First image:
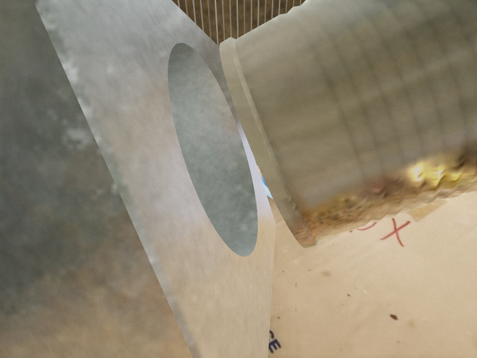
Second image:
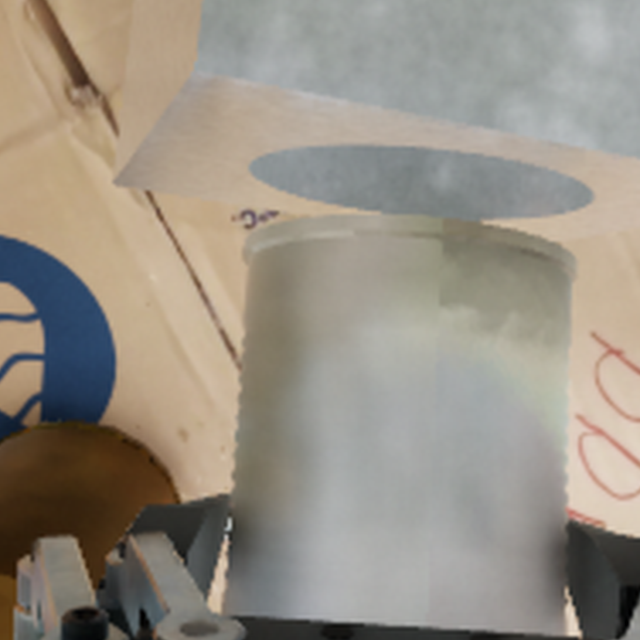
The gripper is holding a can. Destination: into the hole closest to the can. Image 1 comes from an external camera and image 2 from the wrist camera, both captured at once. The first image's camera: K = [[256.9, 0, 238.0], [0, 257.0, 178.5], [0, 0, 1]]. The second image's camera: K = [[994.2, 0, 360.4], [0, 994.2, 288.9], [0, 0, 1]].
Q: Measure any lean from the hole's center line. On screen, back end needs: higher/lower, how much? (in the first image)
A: Lower, 6°
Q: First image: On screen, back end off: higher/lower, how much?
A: Higher, 6°
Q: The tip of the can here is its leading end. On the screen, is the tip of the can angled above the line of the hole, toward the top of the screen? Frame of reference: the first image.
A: No
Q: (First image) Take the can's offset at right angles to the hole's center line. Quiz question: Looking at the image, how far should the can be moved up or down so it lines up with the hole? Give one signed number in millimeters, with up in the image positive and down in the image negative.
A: +3.1 mm
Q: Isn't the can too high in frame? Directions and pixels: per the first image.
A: No
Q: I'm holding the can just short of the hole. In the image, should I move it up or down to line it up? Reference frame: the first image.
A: up
